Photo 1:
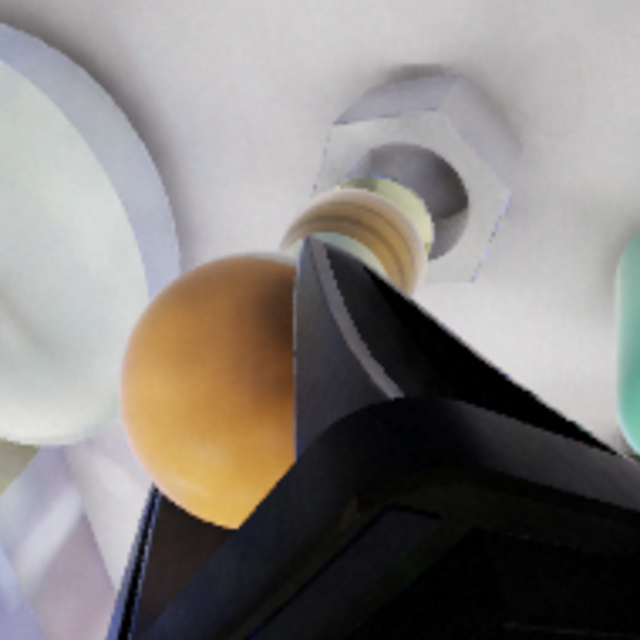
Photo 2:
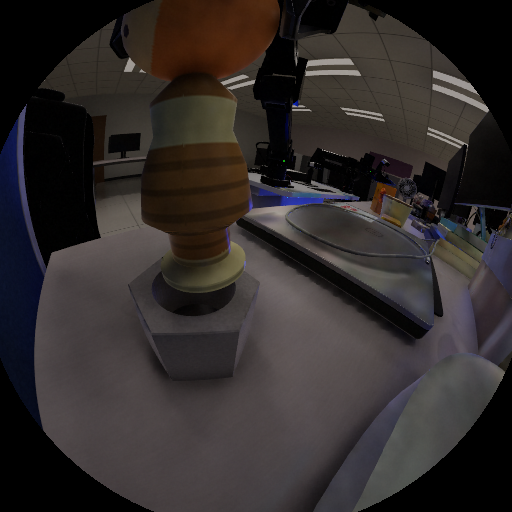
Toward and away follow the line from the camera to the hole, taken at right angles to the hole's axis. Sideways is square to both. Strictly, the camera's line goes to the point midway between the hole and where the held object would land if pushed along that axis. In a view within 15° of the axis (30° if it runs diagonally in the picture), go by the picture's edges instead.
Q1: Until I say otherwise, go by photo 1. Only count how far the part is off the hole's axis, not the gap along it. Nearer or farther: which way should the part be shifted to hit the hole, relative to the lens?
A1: Nearer

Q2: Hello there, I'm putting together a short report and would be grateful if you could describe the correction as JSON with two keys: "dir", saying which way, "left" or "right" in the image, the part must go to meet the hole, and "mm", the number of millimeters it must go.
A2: {"dir": "right", "mm": 3.2}

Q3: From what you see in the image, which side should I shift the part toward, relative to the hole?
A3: The right

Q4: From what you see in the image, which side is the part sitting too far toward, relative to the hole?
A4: The left

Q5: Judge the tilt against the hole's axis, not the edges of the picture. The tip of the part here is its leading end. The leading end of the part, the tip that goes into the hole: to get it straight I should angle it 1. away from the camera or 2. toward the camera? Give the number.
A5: 2

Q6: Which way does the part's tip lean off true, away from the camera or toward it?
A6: Away
